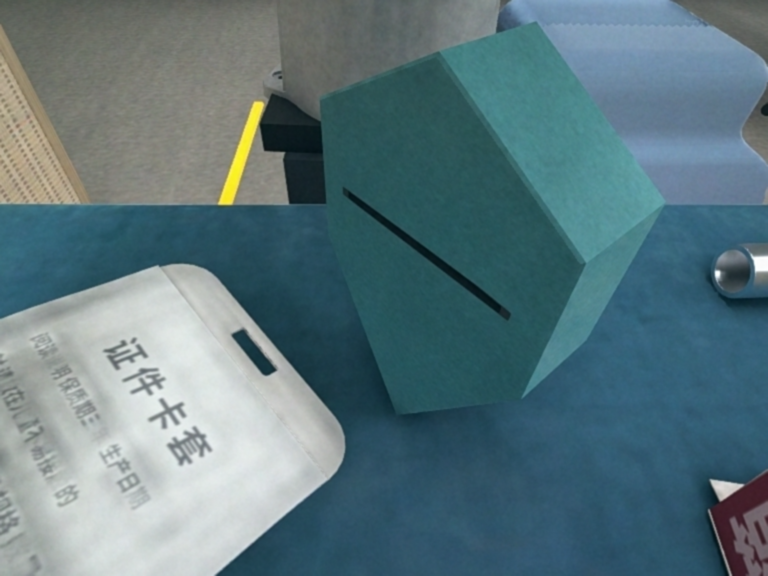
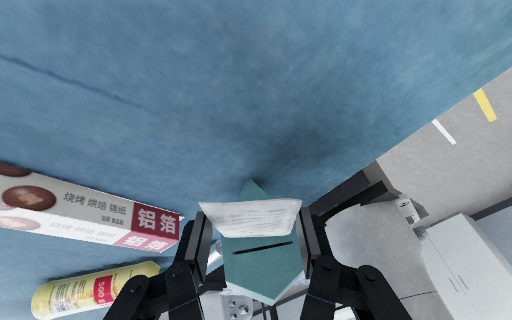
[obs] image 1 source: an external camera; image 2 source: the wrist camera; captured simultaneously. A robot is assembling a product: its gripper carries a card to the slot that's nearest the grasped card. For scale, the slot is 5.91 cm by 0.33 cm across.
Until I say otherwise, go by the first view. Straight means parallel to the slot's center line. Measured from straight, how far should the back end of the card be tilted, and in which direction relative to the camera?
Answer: 12°, away from the camera

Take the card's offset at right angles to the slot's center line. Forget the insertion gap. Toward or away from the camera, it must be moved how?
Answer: Away from the camera

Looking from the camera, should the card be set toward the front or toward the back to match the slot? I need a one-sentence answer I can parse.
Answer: It should be set toward the back.

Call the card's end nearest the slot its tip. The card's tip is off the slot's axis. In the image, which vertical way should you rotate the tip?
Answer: Up

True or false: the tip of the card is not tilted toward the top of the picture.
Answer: True

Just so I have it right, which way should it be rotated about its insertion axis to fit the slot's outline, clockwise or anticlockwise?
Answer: Anticlockwise

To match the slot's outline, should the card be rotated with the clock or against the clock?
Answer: against
